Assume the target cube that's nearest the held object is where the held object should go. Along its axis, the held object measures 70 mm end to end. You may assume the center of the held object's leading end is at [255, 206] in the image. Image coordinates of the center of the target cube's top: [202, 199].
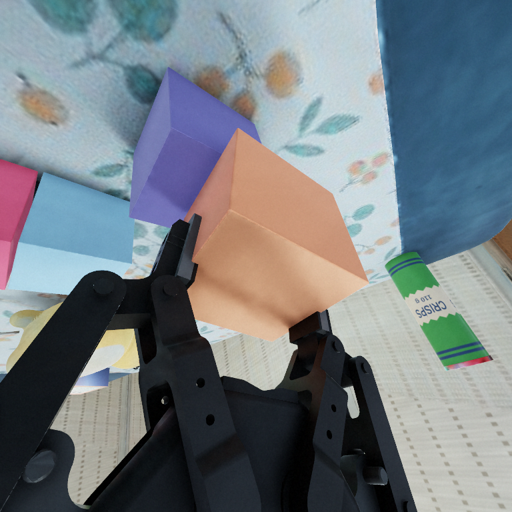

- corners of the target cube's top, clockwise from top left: [171, 126], [276, 181], [220, 241], [128, 217]
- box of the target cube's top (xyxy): [128, 126, 276, 241]
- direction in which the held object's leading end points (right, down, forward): [-0.01, -0.73, 0.69]
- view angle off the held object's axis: 35 degrees
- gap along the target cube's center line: 12.5 mm
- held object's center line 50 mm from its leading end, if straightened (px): [274, 272]
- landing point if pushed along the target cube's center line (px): [251, 193]
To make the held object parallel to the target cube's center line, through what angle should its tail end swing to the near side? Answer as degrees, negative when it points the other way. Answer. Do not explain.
-12
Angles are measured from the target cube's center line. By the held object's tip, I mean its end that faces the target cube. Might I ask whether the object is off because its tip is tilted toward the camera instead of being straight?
No
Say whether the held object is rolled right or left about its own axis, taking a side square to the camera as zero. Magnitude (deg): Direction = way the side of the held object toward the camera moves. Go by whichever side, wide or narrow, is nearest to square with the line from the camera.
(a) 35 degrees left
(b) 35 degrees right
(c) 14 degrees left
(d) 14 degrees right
b
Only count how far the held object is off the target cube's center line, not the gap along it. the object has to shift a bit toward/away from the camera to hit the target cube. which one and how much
toward, 2.5 mm
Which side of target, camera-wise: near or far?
Far.
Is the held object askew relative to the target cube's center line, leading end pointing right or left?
right
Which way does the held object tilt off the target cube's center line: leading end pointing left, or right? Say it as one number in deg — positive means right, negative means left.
10
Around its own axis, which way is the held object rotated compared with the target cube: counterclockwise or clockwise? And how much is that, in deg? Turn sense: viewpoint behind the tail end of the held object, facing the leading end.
counterclockwise, 3 degrees
